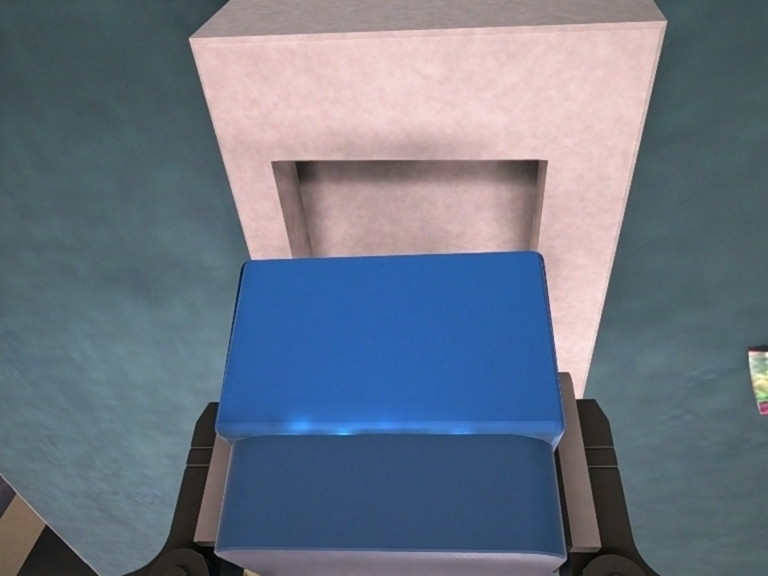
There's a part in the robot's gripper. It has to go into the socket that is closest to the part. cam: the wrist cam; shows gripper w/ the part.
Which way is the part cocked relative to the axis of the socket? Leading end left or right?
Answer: left
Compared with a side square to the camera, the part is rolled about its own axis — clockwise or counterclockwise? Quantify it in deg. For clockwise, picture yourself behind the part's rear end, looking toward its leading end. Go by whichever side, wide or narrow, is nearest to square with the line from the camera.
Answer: 4 deg counterclockwise
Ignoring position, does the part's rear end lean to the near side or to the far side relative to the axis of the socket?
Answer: far side
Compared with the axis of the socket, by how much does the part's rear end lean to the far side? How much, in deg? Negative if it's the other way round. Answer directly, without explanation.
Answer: +16
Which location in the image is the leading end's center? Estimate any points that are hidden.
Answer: (399, 326)
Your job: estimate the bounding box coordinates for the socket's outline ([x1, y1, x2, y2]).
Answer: [270, 159, 548, 355]
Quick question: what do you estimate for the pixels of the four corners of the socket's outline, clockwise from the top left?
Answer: (270, 160), (548, 159), (525, 355), (312, 346)
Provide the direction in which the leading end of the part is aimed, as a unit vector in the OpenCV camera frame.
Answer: [0.03, -0.85, 0.53]
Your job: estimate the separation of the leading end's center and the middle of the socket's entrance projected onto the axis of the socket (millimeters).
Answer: 23.7
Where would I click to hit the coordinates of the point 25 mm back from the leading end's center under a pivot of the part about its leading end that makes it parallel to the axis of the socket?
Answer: (387, 406)
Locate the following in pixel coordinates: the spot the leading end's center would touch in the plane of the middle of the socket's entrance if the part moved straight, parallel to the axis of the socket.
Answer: (408, 267)
